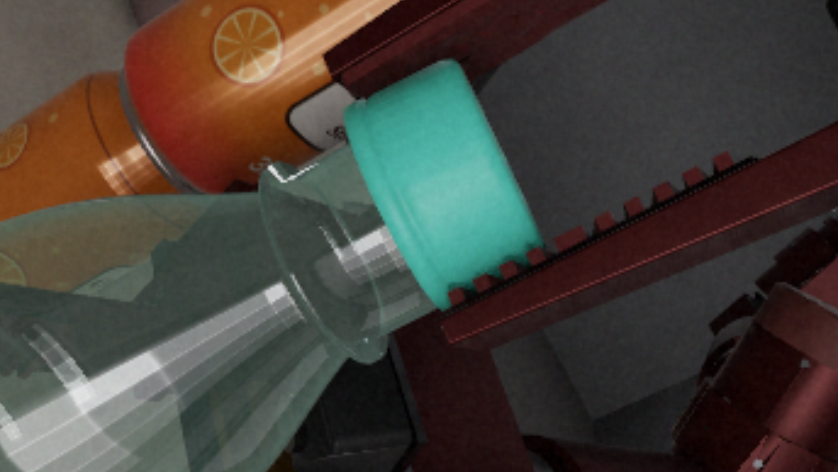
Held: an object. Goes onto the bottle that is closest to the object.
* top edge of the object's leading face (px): (346, 107)
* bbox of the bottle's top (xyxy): [267, 160, 390, 359]
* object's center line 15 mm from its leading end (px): (489, 163)
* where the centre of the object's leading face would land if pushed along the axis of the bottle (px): (327, 248)
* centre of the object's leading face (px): (397, 209)
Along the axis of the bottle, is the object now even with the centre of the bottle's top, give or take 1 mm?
no
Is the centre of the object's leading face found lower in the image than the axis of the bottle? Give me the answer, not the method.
no
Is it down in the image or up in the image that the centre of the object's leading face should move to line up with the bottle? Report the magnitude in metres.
down, 0.002 m
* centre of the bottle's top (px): (332, 259)
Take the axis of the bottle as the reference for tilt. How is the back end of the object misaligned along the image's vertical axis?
Tilted down
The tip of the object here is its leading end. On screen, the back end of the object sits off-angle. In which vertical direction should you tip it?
Up
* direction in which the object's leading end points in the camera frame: [-0.89, 0.42, 0.20]
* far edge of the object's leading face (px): (410, 203)
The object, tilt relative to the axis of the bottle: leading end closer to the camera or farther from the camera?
closer
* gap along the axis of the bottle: 0.012 m
